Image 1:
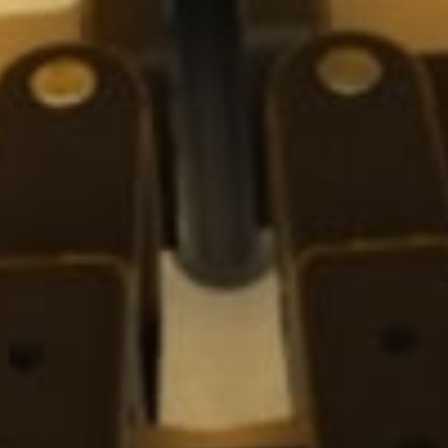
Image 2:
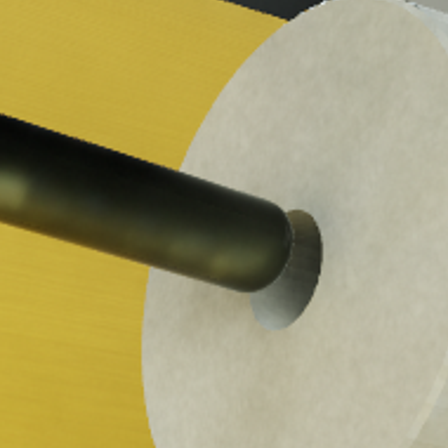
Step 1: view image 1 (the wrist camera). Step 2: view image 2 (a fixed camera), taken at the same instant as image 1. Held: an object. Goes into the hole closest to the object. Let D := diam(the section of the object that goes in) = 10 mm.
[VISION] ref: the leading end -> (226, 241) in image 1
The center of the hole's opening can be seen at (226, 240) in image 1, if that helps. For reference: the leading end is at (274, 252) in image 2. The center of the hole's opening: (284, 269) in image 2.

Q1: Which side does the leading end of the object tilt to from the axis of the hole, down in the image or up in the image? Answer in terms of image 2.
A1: Down
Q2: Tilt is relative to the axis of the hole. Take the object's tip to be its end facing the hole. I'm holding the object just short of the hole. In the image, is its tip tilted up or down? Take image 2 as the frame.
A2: Down
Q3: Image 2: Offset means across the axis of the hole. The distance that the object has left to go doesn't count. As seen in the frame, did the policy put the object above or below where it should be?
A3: Above
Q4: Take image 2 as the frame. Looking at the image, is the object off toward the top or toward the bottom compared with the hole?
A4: It's off toward the top of the image.
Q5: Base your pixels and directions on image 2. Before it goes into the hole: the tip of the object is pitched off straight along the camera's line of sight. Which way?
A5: Away from the lens
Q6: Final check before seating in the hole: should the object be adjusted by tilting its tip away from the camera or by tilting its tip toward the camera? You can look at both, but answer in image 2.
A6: It should be adjusted by tilting its tip 2.8° toward the camera.
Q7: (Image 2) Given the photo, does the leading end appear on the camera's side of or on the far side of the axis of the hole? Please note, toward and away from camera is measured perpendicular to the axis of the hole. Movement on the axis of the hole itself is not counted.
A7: Camera's side
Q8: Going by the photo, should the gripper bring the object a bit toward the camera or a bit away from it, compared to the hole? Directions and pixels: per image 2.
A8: A bit away from the camera, 0.7 mm.
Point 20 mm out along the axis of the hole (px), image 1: (222, 131)
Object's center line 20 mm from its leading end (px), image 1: (219, 141)
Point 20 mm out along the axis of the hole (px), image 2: (120, 231)
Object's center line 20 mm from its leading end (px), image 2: (115, 204)
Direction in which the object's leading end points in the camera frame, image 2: [0.88, 0.20, 0.43]
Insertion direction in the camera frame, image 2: [0.91, 0.16, 0.38]
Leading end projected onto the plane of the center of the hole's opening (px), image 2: (291, 257)
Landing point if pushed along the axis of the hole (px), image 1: (226, 253)
